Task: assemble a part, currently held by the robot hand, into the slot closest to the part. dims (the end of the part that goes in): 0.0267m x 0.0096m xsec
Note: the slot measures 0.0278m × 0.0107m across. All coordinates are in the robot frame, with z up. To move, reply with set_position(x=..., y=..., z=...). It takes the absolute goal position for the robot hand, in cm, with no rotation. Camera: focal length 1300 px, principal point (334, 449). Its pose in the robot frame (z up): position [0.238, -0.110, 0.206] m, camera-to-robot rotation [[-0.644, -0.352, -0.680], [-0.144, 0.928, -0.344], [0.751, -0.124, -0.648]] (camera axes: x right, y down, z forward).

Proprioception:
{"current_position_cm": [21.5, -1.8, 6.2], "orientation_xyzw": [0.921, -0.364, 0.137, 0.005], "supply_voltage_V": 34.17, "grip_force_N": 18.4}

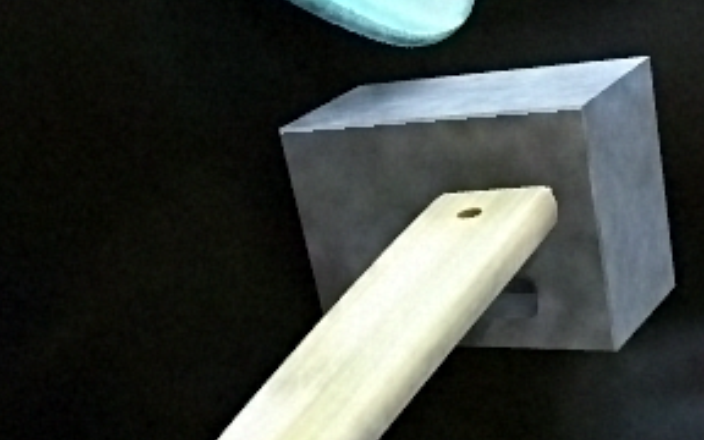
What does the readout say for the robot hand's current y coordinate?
-1.8
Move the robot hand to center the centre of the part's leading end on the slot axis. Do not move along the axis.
set_position(x=20.0, y=-0.5, z=4.4)
